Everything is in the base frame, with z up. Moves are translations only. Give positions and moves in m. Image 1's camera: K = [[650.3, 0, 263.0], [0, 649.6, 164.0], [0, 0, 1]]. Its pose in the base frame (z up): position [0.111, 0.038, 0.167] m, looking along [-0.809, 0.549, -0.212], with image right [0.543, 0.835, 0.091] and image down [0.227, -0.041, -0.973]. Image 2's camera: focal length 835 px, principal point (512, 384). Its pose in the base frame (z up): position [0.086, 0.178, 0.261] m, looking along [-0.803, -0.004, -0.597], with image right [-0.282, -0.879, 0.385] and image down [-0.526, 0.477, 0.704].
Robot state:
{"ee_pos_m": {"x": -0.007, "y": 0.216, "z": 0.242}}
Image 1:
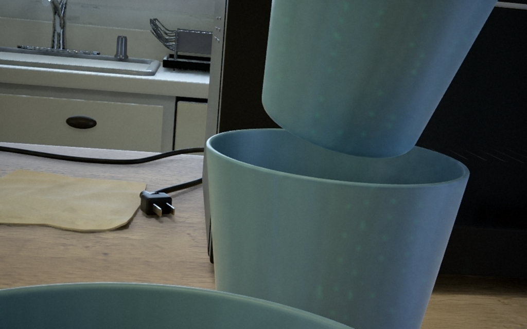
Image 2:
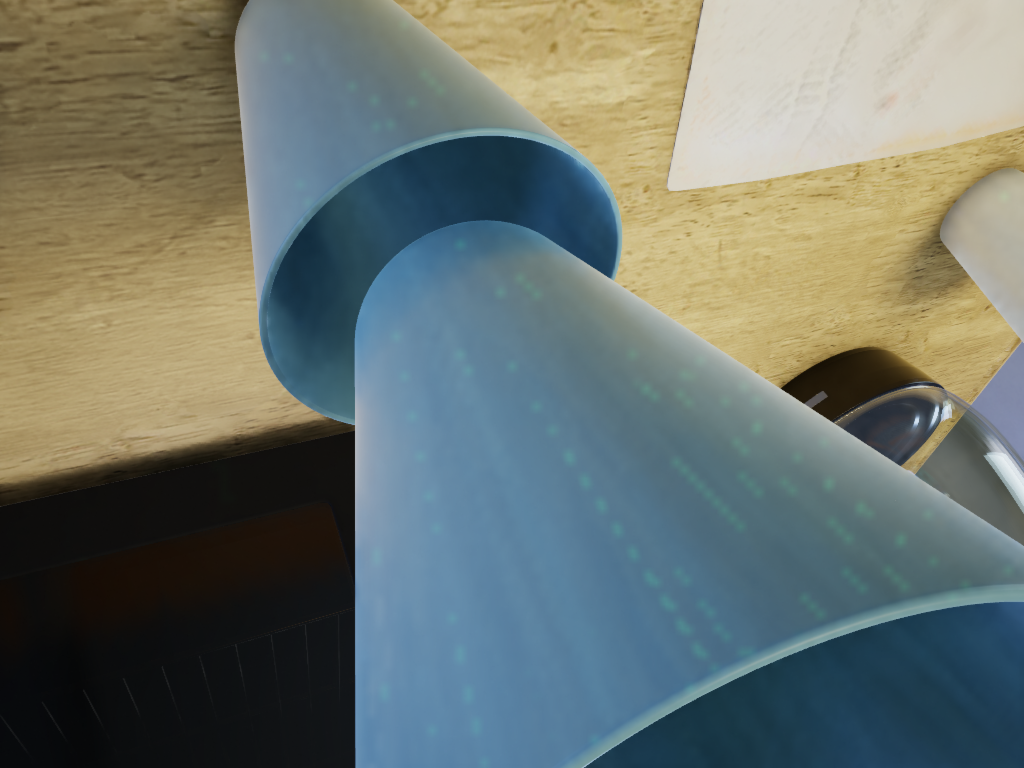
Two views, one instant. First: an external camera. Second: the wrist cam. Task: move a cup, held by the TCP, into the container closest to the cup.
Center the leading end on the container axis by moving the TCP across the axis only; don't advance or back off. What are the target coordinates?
{"x": -0.007, "y": 0.217, "z": 0.242}
